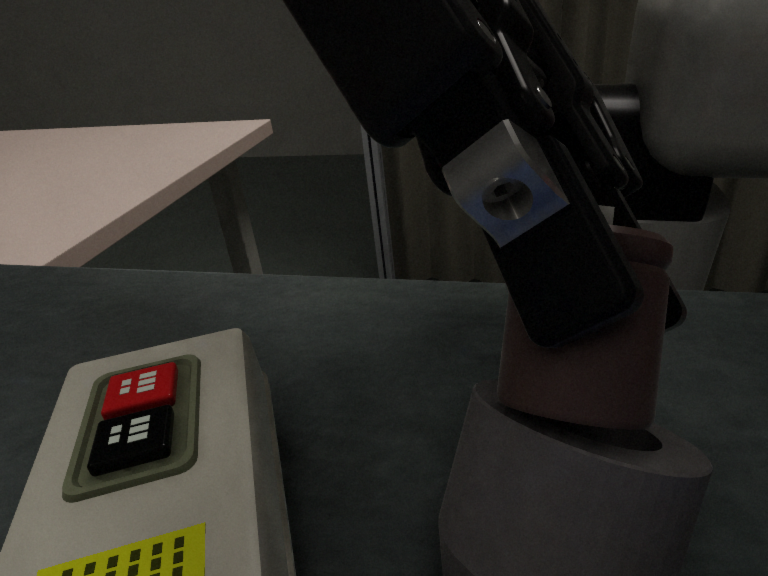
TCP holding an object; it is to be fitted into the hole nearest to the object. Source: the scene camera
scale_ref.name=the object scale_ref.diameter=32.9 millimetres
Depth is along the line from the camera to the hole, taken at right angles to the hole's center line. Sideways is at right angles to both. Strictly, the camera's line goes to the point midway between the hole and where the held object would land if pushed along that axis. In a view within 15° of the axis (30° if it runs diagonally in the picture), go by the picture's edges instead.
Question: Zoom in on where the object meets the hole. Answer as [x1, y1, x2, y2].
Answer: [350, 236, 690, 576]
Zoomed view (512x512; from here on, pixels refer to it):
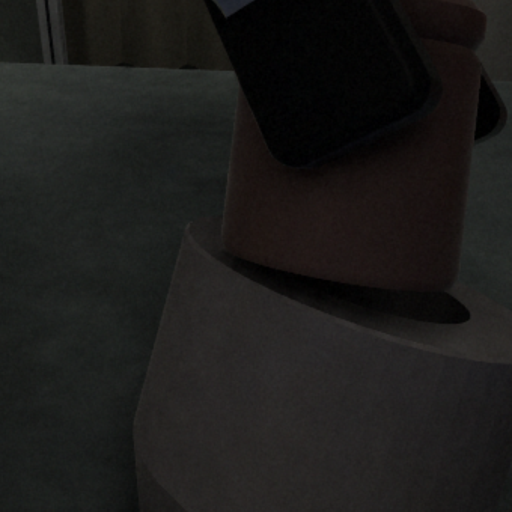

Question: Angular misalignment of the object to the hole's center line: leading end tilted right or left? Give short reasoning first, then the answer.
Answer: Leading end at (333, 264)
10 mm back along its center line: (341, 196)
If it were straight, that would be at (352, 199)
The difference has a component of 11.5 px left
At about 7.33 px/mm, that's 11.5 / 7.33 = 1.6 mm
Its back end leans asin(1.6 / 10) = 9° that way, so its leading end points right
=> Right

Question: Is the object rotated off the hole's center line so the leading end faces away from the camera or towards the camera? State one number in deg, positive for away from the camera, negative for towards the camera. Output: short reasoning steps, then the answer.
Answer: If it were straight, the object would be seen about 78° from end-on
It's seen about 82° from end-on
Its back end leans 82 - 78 = 4° away from the camera, so its leading end points towards the camera
=> -4

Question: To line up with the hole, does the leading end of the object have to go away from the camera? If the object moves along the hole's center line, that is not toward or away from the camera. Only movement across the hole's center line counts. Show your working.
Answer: Leading end at (333, 264), hole at (354, 275)
Gap along the axis ≈ 3.5 mm
Pushed straight in, it lands at (327, 287)
Its miss has a component of 20.1 px towards the camera
Scale that way ≈ 1.51 px/mm
Offset = 20.1 / 1.51 = 13.3 mm
=> Yes

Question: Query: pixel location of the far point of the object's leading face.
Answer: (339, 251)

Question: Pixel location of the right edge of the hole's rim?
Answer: (470, 314)

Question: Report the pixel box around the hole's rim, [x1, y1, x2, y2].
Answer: [247, 235, 470, 323]

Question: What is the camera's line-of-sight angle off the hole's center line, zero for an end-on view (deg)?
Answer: 77

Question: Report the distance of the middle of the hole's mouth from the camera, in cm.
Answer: 14.5 cm

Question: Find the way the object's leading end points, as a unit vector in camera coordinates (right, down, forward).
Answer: [-0.12, 0.99, -0.04]
